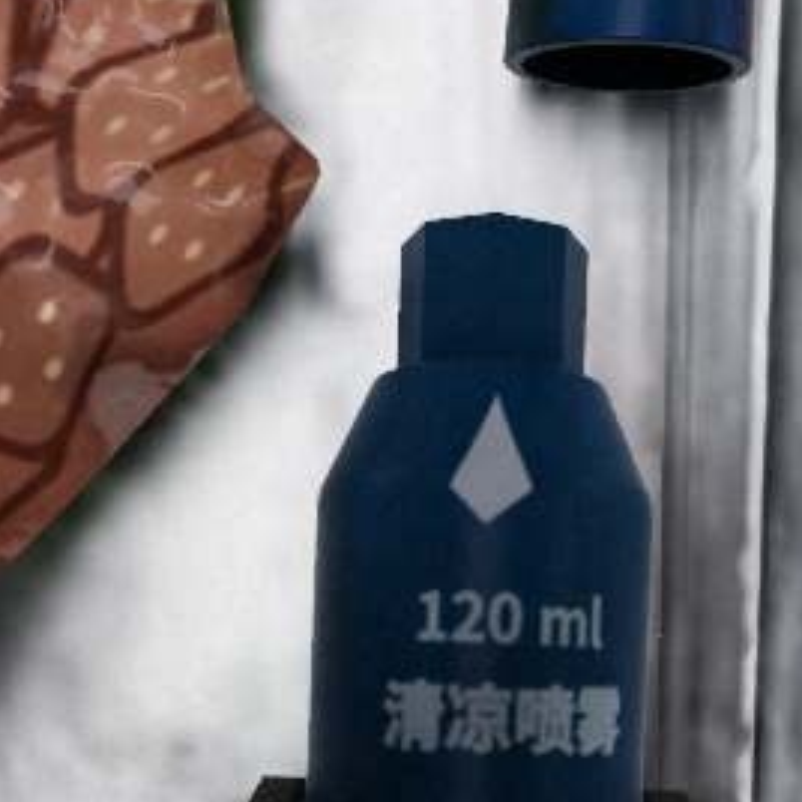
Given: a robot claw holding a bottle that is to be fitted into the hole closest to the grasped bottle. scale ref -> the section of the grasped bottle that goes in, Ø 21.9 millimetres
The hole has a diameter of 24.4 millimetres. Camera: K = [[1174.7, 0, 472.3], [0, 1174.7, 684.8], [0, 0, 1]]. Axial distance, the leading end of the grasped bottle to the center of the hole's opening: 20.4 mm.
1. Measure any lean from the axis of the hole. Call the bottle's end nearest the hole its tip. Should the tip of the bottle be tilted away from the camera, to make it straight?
No
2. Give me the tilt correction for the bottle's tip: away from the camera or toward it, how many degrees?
Toward the camera, 16°
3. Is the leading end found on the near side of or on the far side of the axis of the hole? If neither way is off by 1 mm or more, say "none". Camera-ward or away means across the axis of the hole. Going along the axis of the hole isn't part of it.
Far side
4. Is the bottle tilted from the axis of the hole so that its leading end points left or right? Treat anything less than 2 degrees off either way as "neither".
neither
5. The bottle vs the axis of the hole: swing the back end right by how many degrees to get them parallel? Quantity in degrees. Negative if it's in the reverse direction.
-1
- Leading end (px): [494, 248]
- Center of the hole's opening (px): [626, 69]
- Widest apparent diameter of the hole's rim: 211 px
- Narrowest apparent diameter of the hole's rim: 46 px
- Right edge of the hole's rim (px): [732, 72]
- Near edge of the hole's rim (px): [633, 44]
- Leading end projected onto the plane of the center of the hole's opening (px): [502, 69]
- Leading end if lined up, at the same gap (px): [612, 252]
